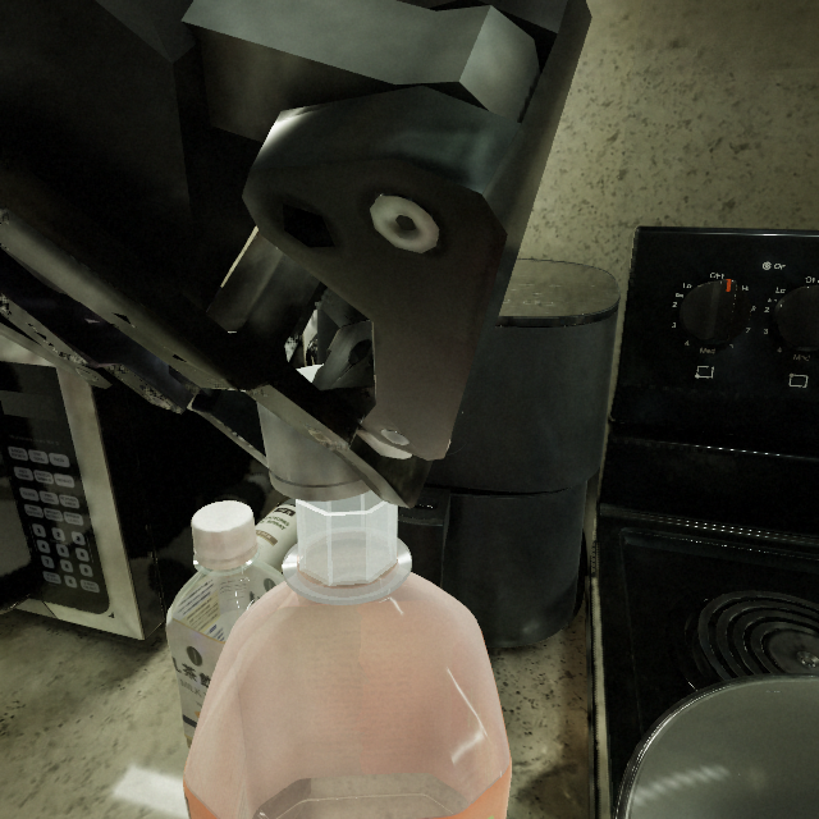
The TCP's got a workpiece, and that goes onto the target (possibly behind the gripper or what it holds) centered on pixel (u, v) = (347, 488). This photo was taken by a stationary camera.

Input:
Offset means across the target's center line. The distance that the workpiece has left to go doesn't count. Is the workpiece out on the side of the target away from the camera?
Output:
Yes
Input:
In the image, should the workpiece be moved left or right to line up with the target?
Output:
Right
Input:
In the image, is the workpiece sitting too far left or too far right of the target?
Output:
Left
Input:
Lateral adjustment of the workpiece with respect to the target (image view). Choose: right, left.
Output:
Right
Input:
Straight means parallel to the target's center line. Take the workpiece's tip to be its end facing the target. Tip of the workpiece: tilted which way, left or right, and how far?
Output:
5.7° to the right
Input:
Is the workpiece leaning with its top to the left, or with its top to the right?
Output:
Top to the left
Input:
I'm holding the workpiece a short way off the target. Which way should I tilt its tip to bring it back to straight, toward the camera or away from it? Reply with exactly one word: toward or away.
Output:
toward
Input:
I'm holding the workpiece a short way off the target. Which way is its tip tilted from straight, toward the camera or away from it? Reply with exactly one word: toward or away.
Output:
away
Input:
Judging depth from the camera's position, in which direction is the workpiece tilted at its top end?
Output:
Toward the camera's position
